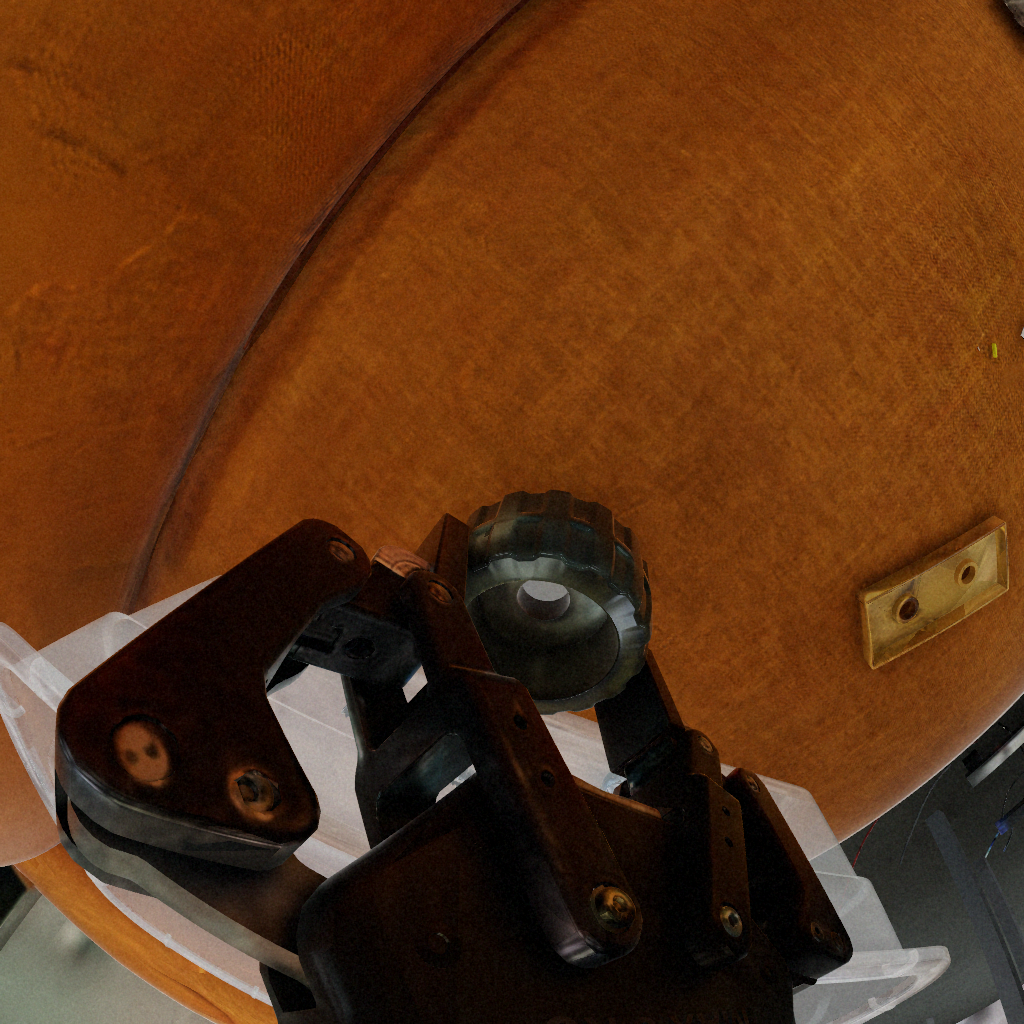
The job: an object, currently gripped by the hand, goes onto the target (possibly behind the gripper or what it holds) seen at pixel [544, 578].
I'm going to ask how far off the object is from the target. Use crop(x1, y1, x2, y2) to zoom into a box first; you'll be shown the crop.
crop(380, 380, 720, 720)
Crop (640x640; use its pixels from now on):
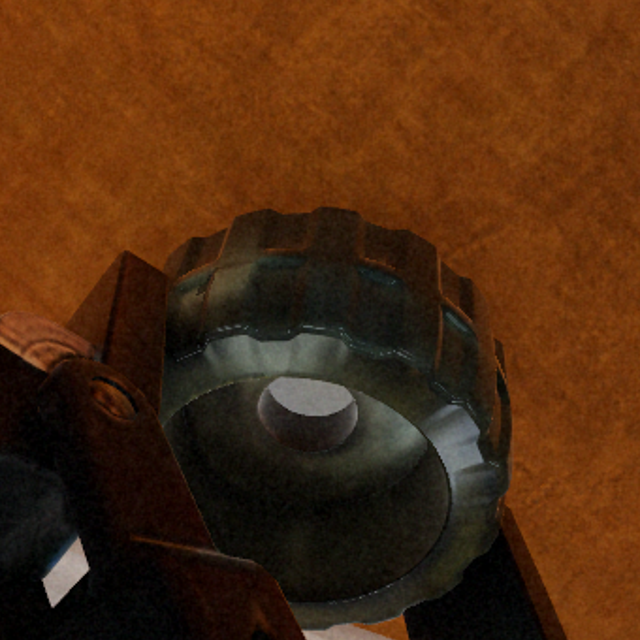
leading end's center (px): [313, 375]
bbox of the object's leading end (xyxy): [127, 202, 502, 513]
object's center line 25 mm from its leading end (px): [297, 479]
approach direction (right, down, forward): [0.13, -0.34, 0.93]
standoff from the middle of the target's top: 5.9 mm

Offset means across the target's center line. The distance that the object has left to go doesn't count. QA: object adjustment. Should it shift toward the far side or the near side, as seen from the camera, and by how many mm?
Far side, 2.8 mm

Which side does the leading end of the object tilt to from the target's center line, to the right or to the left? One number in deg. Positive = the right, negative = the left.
0

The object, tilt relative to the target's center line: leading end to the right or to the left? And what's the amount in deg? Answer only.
0°

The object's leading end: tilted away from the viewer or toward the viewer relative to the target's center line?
toward

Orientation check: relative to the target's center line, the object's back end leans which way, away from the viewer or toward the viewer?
away
